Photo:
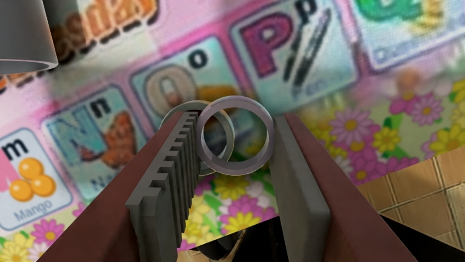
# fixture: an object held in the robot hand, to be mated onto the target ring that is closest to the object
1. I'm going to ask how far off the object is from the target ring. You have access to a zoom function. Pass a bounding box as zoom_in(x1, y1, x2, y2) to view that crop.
zoom_in(100, 22, 340, 262)
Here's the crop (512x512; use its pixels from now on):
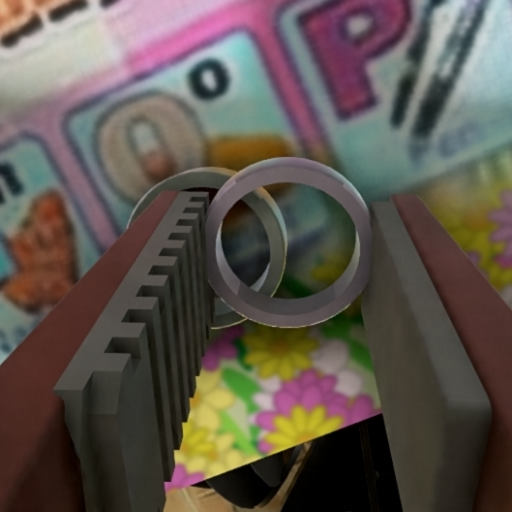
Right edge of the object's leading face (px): (372, 239)

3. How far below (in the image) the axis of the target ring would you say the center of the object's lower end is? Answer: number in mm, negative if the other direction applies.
-2.7

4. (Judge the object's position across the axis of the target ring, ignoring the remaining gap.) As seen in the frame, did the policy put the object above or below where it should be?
Above
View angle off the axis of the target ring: 18°
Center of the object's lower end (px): (288, 238)
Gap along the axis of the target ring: 2.1 mm

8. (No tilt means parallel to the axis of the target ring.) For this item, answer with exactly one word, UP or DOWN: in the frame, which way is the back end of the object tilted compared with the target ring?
DOWN
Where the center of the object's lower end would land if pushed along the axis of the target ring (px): (288, 235)
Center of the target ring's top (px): (204, 253)
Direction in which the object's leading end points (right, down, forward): [0.03, -0.36, 0.93]
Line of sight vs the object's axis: 22°
